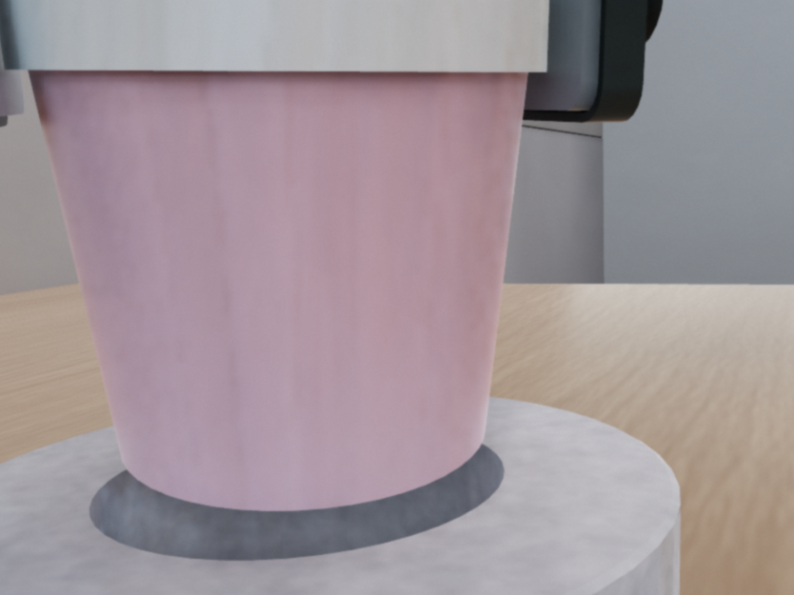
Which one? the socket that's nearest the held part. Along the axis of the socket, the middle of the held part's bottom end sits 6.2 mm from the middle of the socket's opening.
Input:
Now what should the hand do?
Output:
Tilt the held part's back end 7.3 degrees away from the viewer, pivoting on its lower end. Shift the held part 1.0 mm to the left. Then push it straight in.
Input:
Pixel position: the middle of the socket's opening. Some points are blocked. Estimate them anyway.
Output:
[304, 475]
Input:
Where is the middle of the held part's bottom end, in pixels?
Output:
[308, 426]
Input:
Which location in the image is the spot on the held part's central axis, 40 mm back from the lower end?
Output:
[290, 90]
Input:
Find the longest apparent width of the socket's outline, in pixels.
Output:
416 px
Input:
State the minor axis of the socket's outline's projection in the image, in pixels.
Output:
132 px
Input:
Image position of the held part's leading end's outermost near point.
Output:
[315, 510]
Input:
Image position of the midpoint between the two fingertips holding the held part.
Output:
[292, 127]
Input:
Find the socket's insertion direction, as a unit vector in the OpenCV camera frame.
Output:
[0.04, 0.98, 0.20]
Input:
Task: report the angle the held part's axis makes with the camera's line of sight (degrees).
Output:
67.6 degrees
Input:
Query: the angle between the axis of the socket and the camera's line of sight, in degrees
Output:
71.8 degrees
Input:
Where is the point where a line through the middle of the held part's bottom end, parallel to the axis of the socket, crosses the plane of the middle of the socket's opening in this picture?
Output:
[312, 474]
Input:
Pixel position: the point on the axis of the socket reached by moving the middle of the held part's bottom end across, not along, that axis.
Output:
[300, 427]
